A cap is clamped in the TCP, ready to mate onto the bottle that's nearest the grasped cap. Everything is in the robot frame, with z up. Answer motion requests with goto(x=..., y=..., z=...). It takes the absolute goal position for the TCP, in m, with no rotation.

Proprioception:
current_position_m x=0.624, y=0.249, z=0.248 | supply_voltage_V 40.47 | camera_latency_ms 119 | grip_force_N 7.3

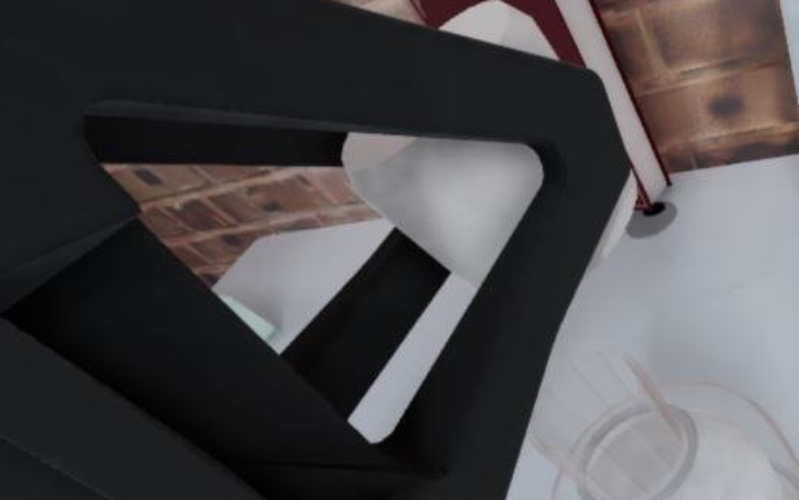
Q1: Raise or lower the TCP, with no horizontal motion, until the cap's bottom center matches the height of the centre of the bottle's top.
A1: goto(x=0.624, y=0.249, z=0.215)
